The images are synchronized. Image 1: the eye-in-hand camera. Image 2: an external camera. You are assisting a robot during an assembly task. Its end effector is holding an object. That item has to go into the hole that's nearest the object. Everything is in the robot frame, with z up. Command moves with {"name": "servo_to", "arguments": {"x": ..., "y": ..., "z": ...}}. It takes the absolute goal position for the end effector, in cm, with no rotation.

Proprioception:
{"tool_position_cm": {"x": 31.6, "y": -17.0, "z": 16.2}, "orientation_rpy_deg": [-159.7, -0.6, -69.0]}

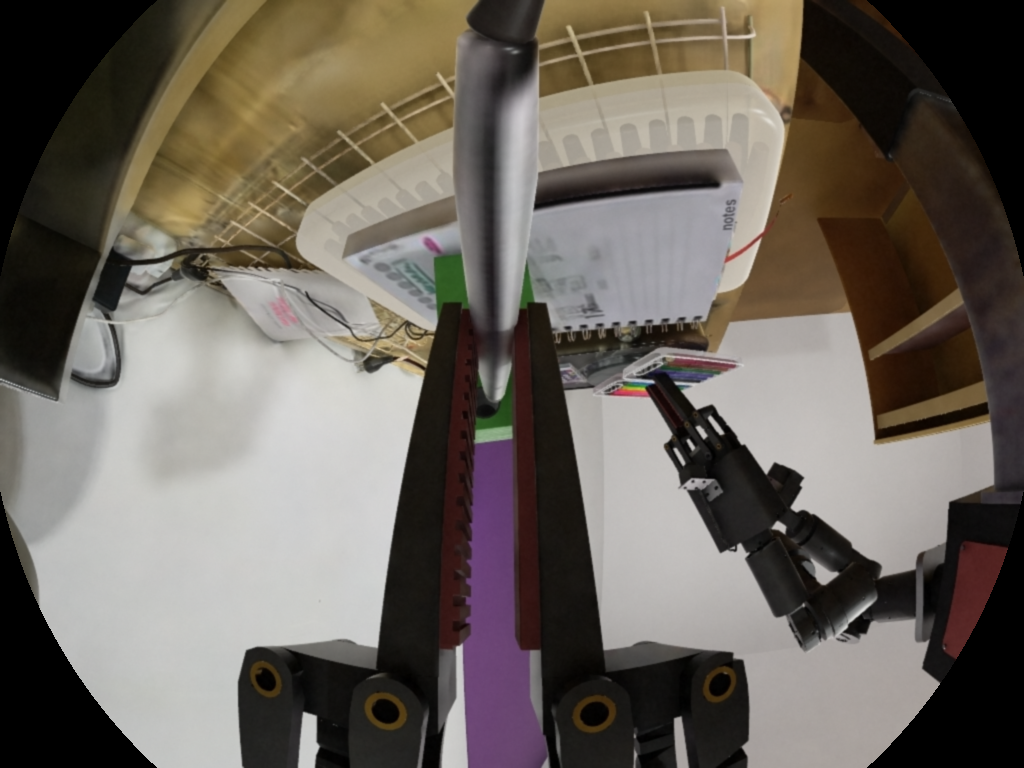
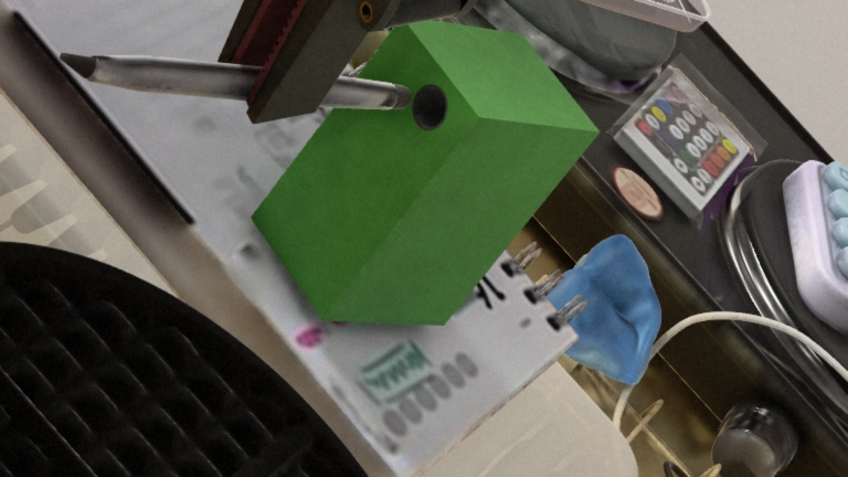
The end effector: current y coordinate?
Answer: -17.0 cm
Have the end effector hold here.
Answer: {"name": "servo_to", "arguments": {"x": 31.6, "y": -17.0, "z": 16.2}}
